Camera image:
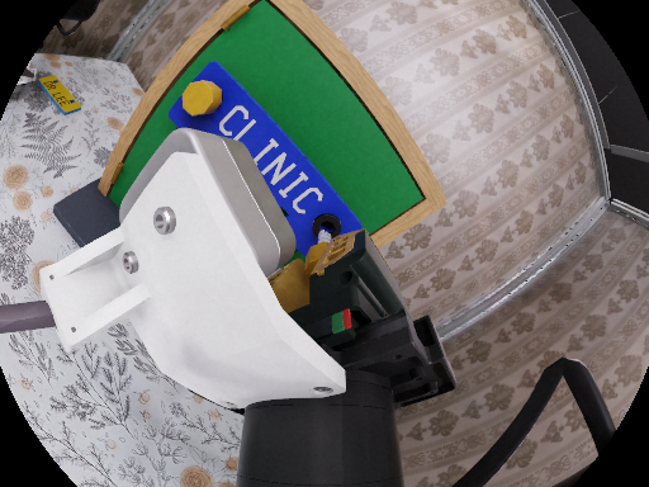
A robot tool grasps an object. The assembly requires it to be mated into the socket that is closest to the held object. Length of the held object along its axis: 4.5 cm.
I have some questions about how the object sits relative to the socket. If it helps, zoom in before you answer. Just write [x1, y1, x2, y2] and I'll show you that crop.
[260, 190, 390, 320]
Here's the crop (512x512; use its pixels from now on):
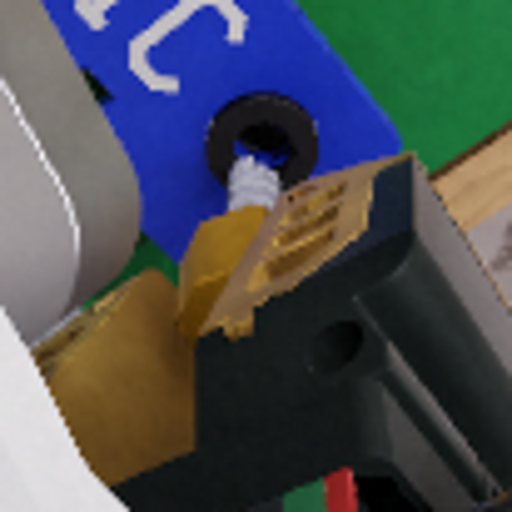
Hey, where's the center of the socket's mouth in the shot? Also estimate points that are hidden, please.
(262, 151)
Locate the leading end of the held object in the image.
(253, 175)
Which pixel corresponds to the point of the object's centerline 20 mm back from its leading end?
(254, 235)
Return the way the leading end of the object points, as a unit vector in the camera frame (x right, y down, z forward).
[-0.01, -0.57, 0.82]
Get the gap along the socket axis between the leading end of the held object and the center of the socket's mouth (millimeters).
10 mm
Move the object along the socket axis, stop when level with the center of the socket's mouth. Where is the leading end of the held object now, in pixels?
(252, 152)
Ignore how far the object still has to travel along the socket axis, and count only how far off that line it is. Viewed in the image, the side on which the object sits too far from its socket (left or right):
Left
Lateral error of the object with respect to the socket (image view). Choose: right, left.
Left
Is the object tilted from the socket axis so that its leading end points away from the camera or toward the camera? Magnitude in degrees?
toward, 3°
